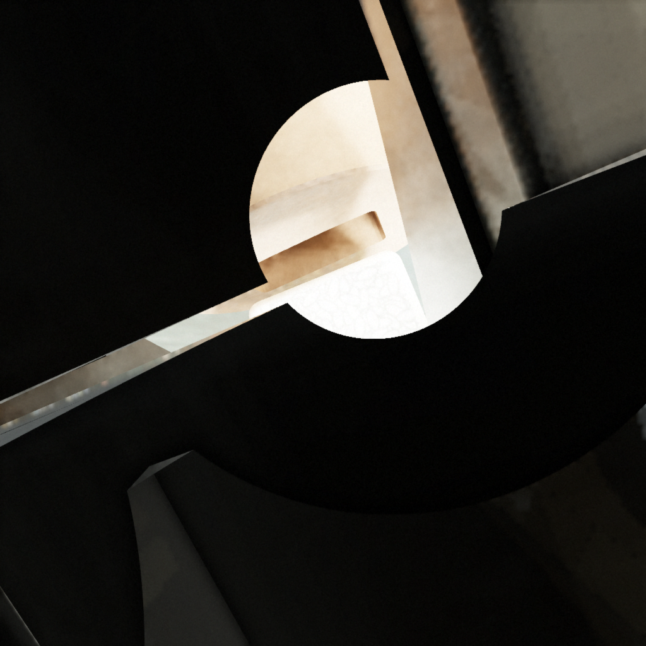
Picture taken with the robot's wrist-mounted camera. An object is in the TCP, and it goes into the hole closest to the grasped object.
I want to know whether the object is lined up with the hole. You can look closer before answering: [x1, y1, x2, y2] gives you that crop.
[150, 160, 420, 430]
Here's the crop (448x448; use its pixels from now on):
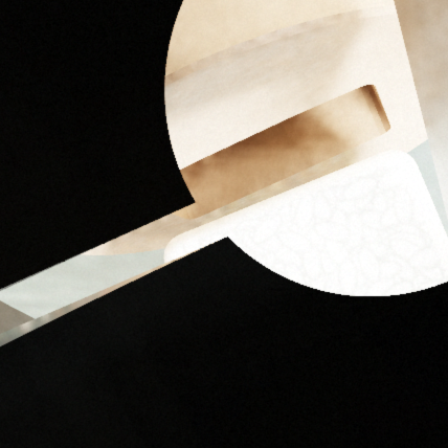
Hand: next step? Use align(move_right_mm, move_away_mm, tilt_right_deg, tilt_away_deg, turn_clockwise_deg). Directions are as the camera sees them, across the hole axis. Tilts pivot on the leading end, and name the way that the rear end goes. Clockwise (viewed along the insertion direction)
align(-0.4, 0.2, 0, 0, -6)
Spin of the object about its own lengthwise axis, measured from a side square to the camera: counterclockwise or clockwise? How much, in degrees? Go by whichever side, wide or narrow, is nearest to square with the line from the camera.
counterclockwise, 3.3°
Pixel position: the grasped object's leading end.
(289, 208)
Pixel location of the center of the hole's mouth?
(268, 160)
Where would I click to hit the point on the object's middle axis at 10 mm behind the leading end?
(314, 271)
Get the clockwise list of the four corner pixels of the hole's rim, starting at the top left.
(123, 195), (372, 78), (392, 130), (191, 220)
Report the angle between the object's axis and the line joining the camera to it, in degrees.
76.1°
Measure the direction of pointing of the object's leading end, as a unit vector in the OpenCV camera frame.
[-0.35, -0.92, 0.16]
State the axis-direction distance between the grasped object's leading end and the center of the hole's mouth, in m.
0.0080 m
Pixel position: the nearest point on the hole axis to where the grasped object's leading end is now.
(287, 209)
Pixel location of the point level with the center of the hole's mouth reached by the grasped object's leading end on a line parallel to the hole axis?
(270, 158)
